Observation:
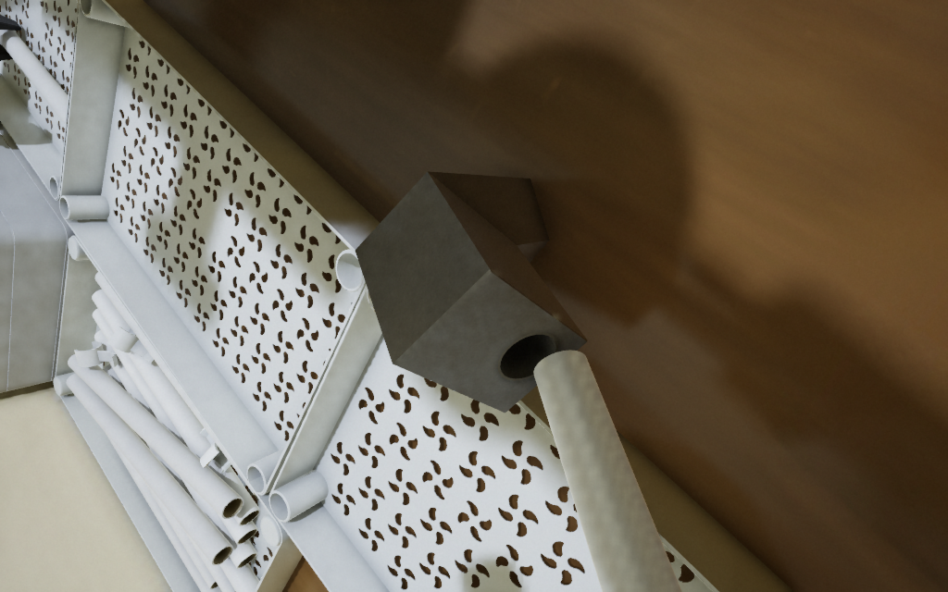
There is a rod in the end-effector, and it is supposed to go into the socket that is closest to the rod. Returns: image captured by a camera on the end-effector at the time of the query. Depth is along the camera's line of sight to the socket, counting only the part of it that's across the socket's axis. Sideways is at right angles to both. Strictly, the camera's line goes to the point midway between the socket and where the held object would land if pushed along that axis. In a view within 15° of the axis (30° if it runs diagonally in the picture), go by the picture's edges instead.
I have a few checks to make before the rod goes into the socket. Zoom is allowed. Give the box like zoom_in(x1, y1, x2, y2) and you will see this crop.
zoom_in(390, 220, 700, 530)
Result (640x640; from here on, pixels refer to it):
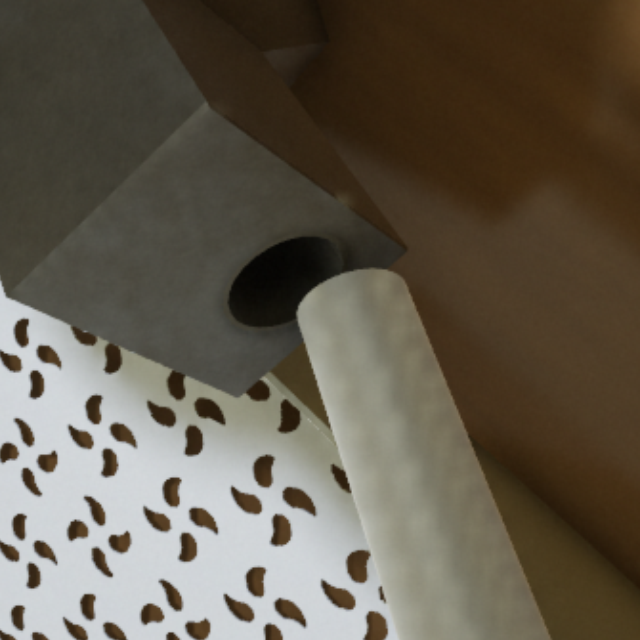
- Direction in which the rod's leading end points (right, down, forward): [-0.18, -0.73, 0.66]

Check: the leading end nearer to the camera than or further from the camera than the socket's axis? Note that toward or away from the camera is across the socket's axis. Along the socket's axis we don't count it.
Further
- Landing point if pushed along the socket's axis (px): [337, 280]
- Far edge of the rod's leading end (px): [367, 328]

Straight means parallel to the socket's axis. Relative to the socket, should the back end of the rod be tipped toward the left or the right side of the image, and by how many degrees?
Toward the right side, 12 degrees

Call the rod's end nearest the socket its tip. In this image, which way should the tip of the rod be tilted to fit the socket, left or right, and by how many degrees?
Left, 12 degrees

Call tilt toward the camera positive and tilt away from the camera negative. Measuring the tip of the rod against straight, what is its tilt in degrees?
+2°
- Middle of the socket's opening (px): [286, 283]
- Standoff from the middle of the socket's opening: 5 mm
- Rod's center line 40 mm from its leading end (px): [445, 562]
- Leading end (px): [351, 303]
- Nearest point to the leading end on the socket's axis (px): [300, 306]
